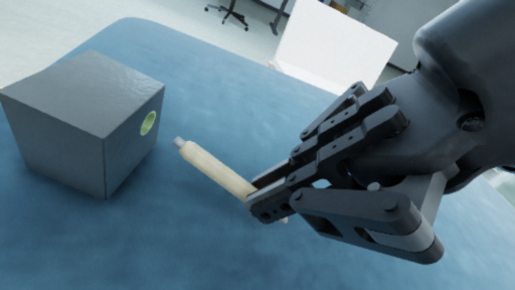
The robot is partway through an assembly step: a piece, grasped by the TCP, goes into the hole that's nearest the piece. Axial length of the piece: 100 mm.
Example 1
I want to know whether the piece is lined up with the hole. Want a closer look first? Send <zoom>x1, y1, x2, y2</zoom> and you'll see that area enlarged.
<zoom>100, 70, 250, 220</zoom>
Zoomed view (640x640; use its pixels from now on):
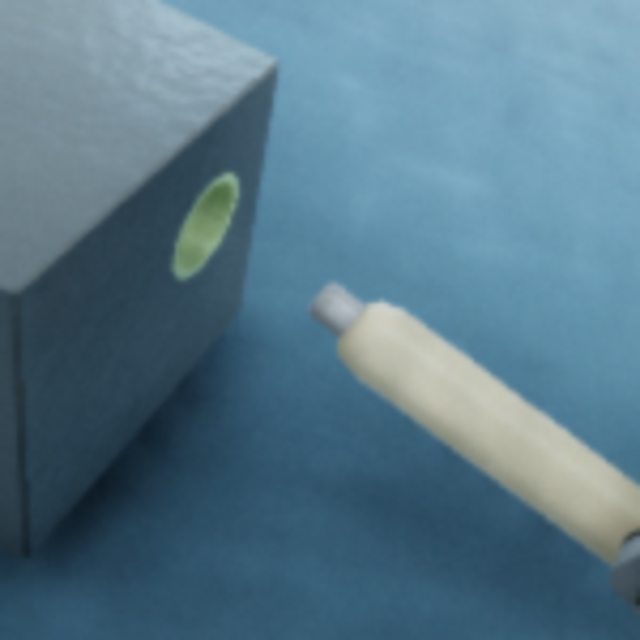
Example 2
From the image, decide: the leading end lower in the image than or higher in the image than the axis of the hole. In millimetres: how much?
lower, 2 mm
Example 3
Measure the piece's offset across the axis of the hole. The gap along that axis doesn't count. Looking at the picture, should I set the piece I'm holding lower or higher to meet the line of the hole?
higher
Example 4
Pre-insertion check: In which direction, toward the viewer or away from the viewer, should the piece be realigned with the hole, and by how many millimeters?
Away from the viewer, 3 mm
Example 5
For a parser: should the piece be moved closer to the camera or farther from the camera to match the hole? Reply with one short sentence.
It should be moved farther from the camera.
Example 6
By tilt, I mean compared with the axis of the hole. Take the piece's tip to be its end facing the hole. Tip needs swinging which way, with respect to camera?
Away from the camera.
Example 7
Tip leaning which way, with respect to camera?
Toward the camera.
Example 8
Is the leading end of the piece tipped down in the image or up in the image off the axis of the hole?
up
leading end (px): (317, 295)
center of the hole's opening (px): (206, 226)
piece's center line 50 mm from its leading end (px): (571, 484)
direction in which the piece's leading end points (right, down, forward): [-0.77, -0.61, -0.20]
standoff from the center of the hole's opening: 21 mm
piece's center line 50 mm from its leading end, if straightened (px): (609, 432)
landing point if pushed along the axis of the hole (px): (193, 237)
